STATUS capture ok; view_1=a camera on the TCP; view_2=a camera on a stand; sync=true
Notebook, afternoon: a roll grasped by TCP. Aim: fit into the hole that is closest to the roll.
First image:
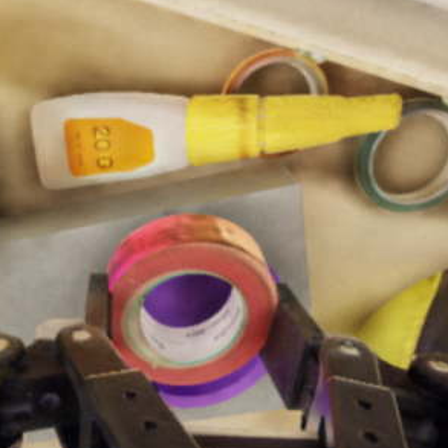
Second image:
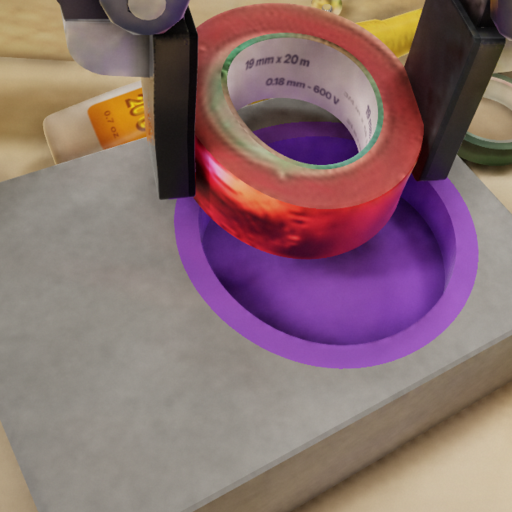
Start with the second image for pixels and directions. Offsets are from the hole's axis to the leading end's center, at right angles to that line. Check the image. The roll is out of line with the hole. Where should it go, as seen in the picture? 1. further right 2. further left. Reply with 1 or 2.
1

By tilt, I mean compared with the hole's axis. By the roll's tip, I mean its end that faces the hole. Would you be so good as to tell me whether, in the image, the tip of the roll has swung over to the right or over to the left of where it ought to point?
It has swung 7° over to the left.

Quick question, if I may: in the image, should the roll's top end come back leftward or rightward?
It should come back 7° leftward.

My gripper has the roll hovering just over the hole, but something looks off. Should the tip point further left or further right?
Further right.

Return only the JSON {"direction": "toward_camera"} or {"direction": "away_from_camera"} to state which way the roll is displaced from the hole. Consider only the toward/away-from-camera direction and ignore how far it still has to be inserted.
{"direction": "away_from_camera"}

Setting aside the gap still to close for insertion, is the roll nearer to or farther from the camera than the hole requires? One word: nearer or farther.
farther

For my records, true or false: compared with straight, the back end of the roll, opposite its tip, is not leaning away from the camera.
True

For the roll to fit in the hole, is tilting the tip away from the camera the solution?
No

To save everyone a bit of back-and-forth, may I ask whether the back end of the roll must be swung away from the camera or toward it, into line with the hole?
Away
